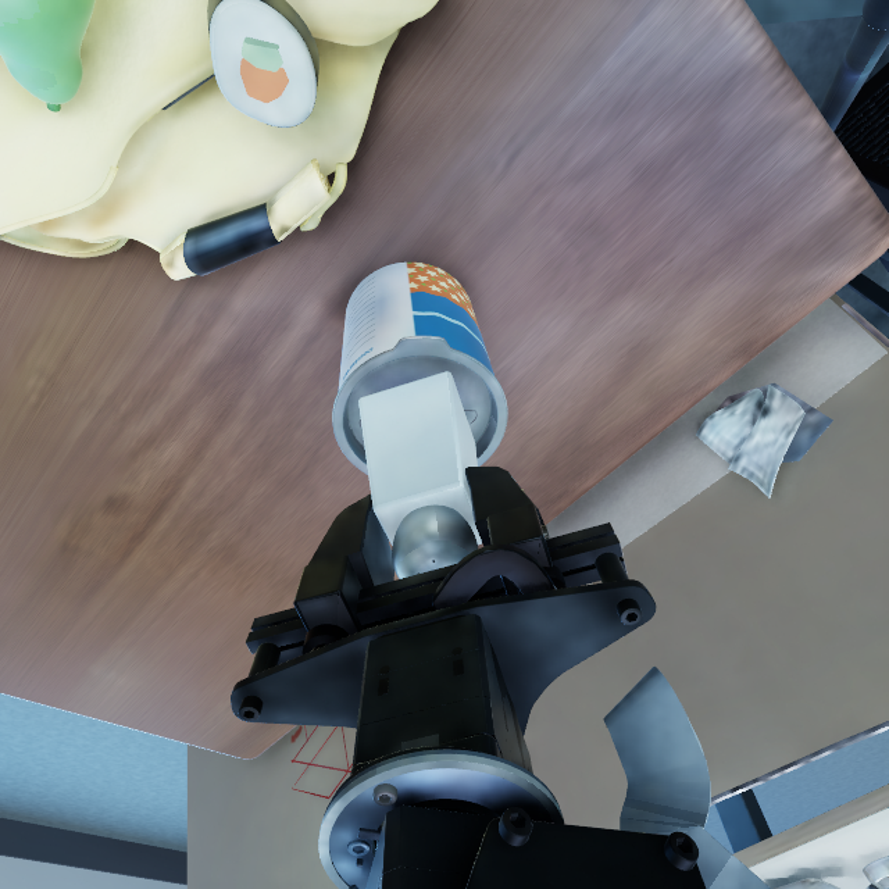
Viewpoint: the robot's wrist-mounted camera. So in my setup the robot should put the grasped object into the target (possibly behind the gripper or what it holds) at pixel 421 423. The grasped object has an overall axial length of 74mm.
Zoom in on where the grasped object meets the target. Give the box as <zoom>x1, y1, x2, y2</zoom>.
<zoom>240, 240, 620, 620</zoom>
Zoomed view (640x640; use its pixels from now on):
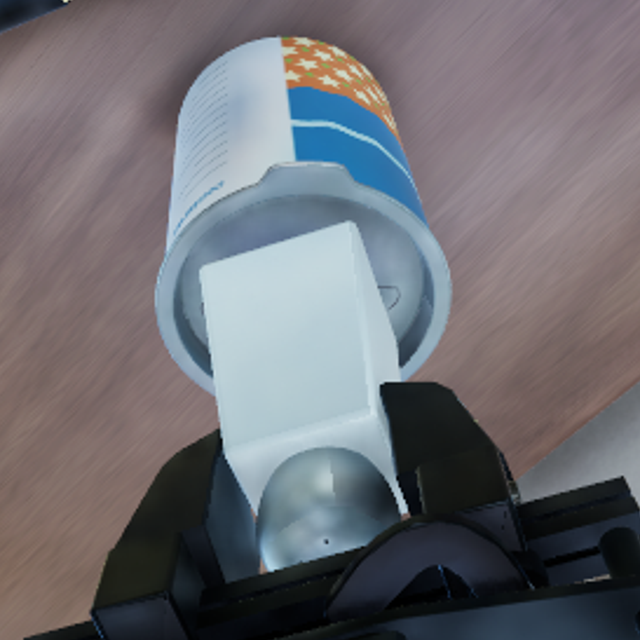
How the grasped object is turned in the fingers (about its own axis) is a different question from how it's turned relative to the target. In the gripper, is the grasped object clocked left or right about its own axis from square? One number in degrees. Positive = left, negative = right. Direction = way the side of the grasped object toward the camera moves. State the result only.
0
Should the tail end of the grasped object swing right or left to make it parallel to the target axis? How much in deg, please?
left, 1 degree
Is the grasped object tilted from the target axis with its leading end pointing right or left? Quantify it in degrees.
left, 1 degree
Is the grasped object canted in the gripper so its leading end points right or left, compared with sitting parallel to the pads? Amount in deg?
0 degrees
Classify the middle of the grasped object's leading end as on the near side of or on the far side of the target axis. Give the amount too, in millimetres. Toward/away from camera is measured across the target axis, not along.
near side, 2.6 mm
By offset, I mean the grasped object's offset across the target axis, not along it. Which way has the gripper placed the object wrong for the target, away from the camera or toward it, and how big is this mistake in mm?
Toward the camera, 2.6 mm.
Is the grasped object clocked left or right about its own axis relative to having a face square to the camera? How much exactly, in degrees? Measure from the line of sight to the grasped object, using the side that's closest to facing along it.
left, 12 degrees
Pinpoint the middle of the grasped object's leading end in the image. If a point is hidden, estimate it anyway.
(301, 305)
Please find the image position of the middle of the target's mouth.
(305, 308)
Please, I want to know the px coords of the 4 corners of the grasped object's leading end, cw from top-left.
(197, 264), (353, 216), (397, 343), (254, 385)
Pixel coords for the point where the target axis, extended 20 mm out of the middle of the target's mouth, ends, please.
(310, 365)
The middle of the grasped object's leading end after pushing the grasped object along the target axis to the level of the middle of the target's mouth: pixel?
(301, 300)
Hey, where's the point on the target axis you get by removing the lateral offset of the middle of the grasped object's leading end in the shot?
(305, 314)
